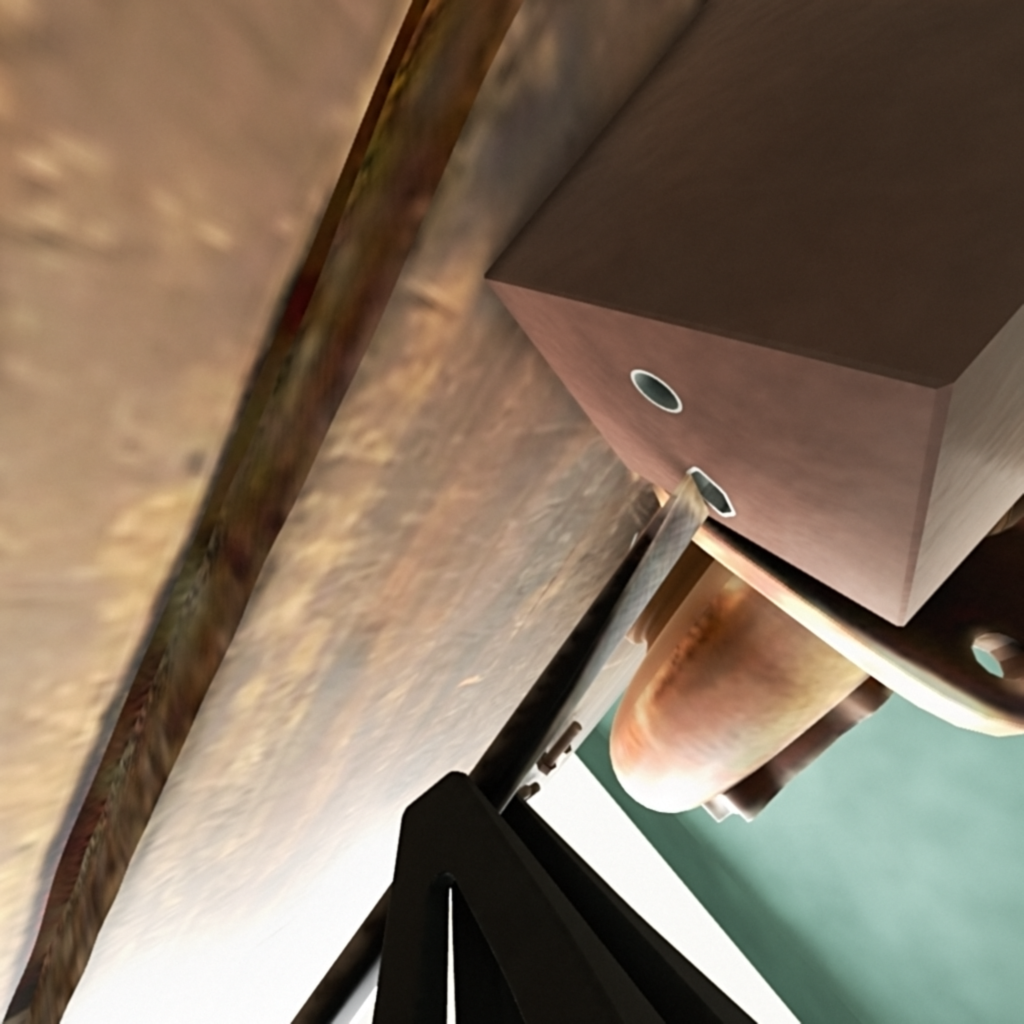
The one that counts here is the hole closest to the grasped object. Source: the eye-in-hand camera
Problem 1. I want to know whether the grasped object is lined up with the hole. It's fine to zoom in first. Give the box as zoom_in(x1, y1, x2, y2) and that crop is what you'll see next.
zoom_in(480, 440, 760, 720)
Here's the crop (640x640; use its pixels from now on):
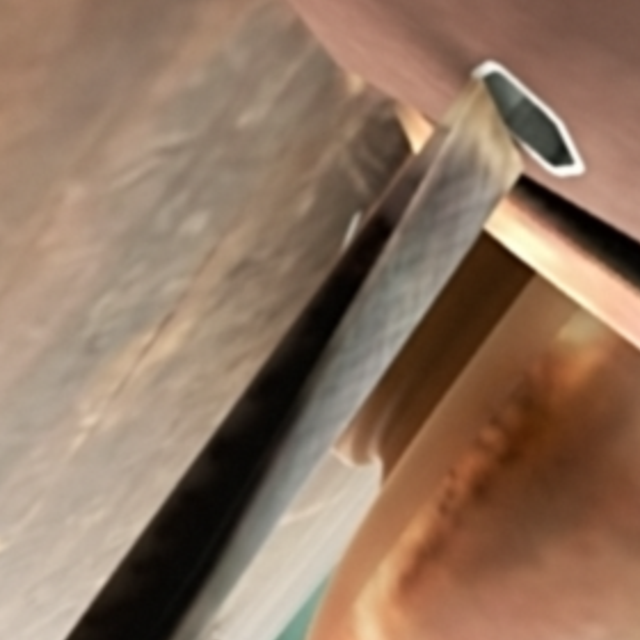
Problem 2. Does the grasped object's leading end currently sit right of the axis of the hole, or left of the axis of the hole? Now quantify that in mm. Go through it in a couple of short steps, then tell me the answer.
Leading end at (500, 124), hole at (527, 122)
Gap along the axis ≈ 0.9 mm
Pushed straight in, it lands at (506, 117)
Its miss has a component of 19.8 px left
Scale that way ≈ 11.36 px/mm
Offset = 19.8 / 11.36 = 1.7 mm
Final answer: left, 1.7 mm
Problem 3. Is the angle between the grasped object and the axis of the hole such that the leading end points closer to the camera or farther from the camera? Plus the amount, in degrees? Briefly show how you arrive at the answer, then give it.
If it were straight, the grasped object would be seen about 77° from end-on
It's seen about 70° from end-on
Its rear end leans 77 - 70 = 7° closer to the camera, so its leading end points farther from the camera
Final answer: farther, 7°
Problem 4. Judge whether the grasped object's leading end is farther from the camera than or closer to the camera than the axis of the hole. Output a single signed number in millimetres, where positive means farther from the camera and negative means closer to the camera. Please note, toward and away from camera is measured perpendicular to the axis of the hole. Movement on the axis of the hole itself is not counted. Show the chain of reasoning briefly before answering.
Leading end at (500, 124), hole at (527, 122)
Gap along the axis ≈ 0.9 mm
Pushed straight in, it lands at (506, 117)
Its miss has a component of 7.9 px farther from the camera
Scale that way ≈ 2.77 px/mm
Offset = 7.9 / 2.77 = 2.9 mm
Final answer: 2.9
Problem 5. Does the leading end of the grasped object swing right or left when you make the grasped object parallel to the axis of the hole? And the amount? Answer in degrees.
right, 5°
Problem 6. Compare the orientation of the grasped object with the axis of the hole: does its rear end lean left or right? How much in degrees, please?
right, 5°
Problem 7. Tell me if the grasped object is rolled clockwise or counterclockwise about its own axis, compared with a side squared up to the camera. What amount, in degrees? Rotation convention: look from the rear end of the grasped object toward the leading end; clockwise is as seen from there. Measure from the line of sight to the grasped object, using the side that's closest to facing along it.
counterclockwise, 28°
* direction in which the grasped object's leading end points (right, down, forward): [0.60, -0.79, 0.09]
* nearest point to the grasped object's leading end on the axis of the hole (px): (520, 130)
